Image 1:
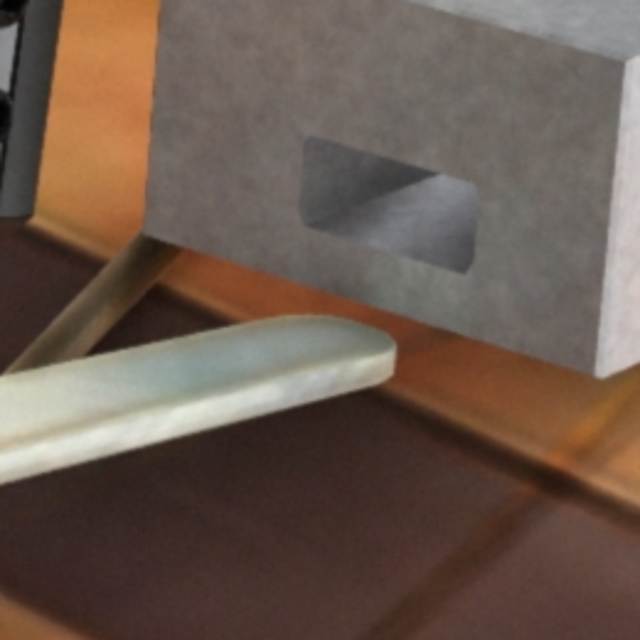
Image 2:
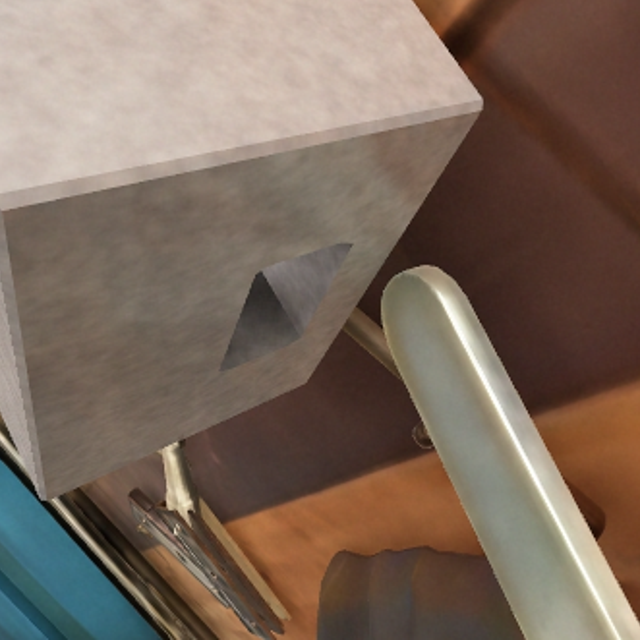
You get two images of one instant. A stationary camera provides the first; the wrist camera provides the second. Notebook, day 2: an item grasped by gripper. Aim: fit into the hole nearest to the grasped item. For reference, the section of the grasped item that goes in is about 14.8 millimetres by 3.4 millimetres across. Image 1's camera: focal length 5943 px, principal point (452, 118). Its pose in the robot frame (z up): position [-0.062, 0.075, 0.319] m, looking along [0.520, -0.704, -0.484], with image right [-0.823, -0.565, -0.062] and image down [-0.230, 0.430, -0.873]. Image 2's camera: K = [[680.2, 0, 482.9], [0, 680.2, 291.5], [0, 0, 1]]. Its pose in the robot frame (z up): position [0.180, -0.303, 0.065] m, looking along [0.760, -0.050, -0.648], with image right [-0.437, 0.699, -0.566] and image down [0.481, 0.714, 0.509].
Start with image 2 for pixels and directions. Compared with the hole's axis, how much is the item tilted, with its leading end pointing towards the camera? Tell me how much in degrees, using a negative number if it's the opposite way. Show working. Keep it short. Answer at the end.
If it were straight, the item would be seen about 73° from end-on
It's seen about 75° from end-on
Its tail end leans 75 - 73 = 2° farther from the camera, so its leading end points closer to the camera
Answer: 2

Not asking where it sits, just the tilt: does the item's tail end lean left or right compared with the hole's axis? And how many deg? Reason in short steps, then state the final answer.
Leading end at (401, 275)
30 mm back along its center line: (534, 540)
If it were straight, that would be at (561, 526)
The difference has a component of 29.6 px left
At about 10.31 px/mm, that's 29.6 / 10.31 = 2.9 mm
Its tail end leans asin(2.9 / 30) = 6° that way, so its leading end points right
Answer: 6 degrees left

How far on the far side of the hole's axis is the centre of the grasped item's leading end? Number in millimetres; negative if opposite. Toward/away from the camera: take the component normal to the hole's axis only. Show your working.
Image 2: leading end at (401, 275), hole at (281, 311)
Image 1: leading end at (367, 340), hole at (387, 204)
Let g be the gap along the axis, d the offset away from image 2's camera, and s the offset to the right in image 2
s ≈ 11.8 mm
In image 2 it looks 2.7 mm out along the axis: 0.94 g + 0.33 d - 0.03 s = 2.7
In image 1 it looks 6.5 mm out along the axis: 0.61 g + 0.79 d + 0.03 s = 6.5
Solving: g = 0.7 mm, d = 7.2 mm
Answer: 7.2

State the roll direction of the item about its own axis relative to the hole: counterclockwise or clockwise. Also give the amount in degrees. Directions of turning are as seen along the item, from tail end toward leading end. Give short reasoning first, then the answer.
Across its leading end, its midline runs from (387, 279) to (414, 271)
Matched to the hole, that would run from (387, 279) to (414, 271)
So it's rolled about 0°
Answer: 0 degrees
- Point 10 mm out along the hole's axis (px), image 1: (327, 227)
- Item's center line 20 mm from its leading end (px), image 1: (232, 373)
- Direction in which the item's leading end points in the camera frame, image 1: [0.62, -0.13, 0.77]
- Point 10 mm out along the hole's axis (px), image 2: (334, 402)
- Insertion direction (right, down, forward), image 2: [-0.54, -0.82, 0.21]
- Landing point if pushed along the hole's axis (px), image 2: (397, 269)
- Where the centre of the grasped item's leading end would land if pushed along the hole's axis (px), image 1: (372, 338)

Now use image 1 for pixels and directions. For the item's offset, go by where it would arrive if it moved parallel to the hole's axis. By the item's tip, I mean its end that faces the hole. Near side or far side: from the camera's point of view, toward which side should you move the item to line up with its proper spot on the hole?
Near side

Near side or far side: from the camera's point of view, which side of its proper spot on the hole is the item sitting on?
Far side
